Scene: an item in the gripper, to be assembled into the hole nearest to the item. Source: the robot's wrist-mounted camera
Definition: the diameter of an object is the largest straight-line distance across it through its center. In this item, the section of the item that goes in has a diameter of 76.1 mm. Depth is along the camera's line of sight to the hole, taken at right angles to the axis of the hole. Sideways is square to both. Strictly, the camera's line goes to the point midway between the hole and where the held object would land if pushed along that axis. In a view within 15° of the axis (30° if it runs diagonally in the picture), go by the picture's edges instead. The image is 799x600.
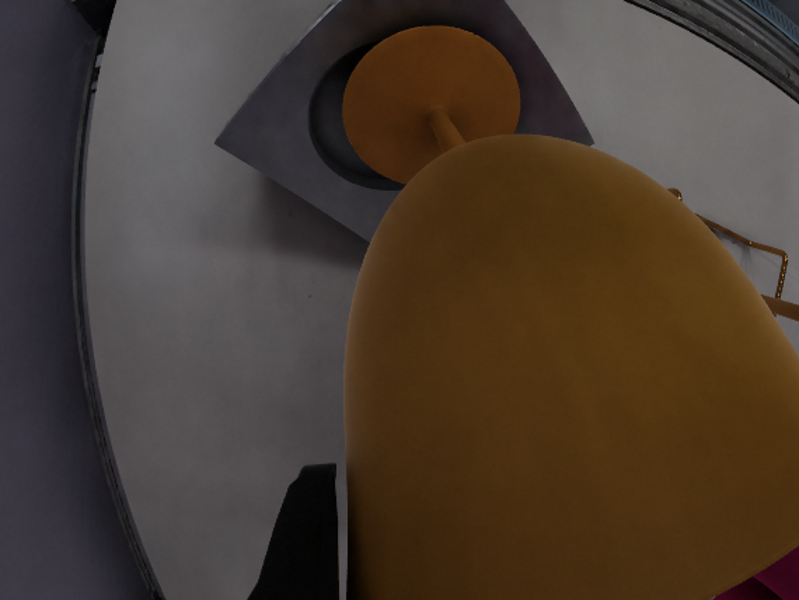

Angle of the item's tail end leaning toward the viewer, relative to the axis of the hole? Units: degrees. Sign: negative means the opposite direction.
+2

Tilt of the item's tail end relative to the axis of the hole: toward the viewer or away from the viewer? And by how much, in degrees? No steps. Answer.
2° toward

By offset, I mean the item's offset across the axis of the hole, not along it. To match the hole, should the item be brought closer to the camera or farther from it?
Farther

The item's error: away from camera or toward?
Toward the camera.

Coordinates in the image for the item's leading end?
x=434, y=111

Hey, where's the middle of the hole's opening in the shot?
x=396, y=121

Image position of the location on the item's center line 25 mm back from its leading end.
x=447, y=134

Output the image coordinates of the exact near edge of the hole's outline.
x=361, y=45

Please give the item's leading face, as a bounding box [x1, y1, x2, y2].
[343, 25, 518, 184]

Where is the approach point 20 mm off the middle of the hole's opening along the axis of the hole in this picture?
x=402, y=141

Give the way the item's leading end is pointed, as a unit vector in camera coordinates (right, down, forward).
[-0.10, -0.80, 0.59]

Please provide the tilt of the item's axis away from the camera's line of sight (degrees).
24

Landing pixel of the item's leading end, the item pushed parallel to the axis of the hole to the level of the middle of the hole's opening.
x=429, y=102
